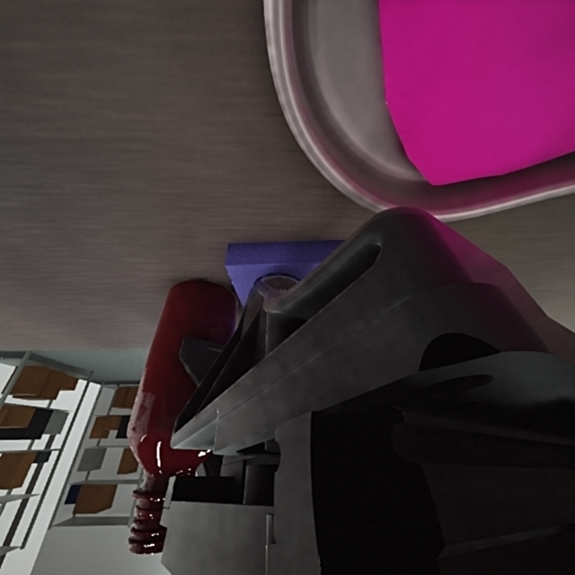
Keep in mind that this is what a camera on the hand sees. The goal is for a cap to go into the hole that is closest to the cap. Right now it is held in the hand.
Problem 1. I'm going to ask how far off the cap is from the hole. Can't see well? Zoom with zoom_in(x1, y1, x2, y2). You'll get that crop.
zoom_in(230, 230, 330, 330)
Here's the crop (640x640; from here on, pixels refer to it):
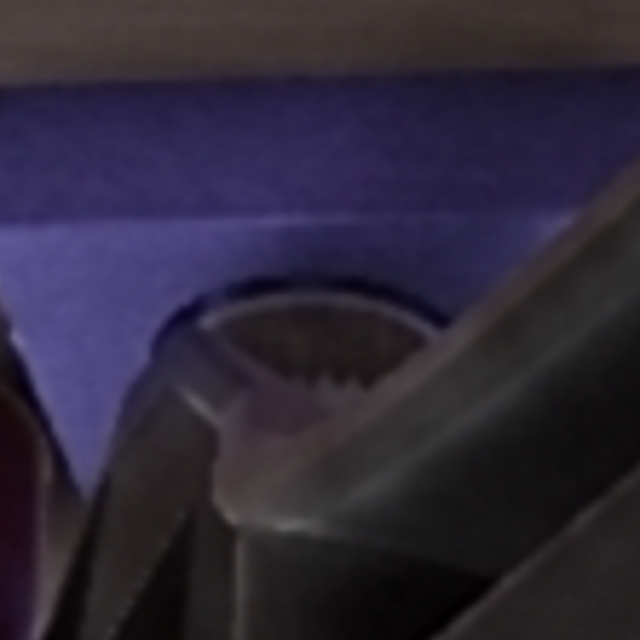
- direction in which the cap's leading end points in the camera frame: [-0.04, -0.77, 0.64]
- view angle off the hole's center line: 58°
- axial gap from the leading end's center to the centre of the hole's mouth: 3.9 mm
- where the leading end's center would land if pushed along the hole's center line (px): (310,361)
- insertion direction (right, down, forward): [-0.01, -0.85, 0.53]
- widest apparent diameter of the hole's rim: 318 px
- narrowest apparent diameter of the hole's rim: 168 px
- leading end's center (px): (310,396)
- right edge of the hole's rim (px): (469,366)
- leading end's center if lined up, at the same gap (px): (310,400)
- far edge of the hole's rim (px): (309,442)
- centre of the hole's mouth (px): (310,365)
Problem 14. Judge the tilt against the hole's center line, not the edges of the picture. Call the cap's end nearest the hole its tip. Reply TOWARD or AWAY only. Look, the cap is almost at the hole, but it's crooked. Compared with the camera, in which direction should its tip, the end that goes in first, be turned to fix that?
TOWARD
